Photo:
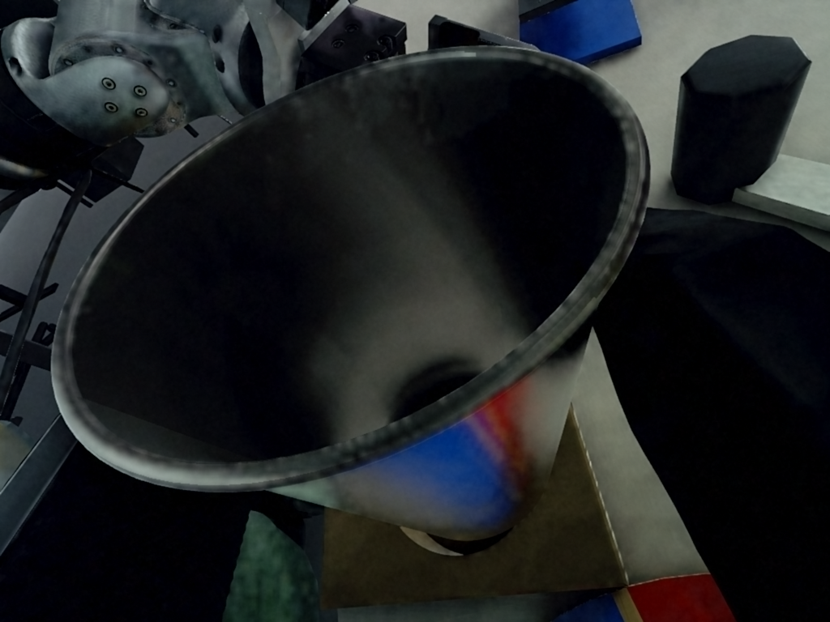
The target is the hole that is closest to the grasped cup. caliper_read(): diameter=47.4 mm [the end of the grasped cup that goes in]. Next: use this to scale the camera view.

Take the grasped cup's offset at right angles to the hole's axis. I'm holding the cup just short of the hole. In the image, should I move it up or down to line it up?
down
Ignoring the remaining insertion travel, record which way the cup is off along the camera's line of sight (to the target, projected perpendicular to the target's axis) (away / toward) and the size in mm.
Toward, 9.7 mm
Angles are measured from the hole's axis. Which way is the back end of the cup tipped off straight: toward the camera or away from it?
The back end is tipped toward the camera.
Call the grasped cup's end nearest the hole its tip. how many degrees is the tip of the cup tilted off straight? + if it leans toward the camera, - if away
-4°
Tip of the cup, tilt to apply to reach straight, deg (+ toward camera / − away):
4°
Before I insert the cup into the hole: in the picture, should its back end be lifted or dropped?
Dropped
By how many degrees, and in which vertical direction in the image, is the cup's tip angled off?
10° down
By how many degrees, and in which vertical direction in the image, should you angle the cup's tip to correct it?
10° up
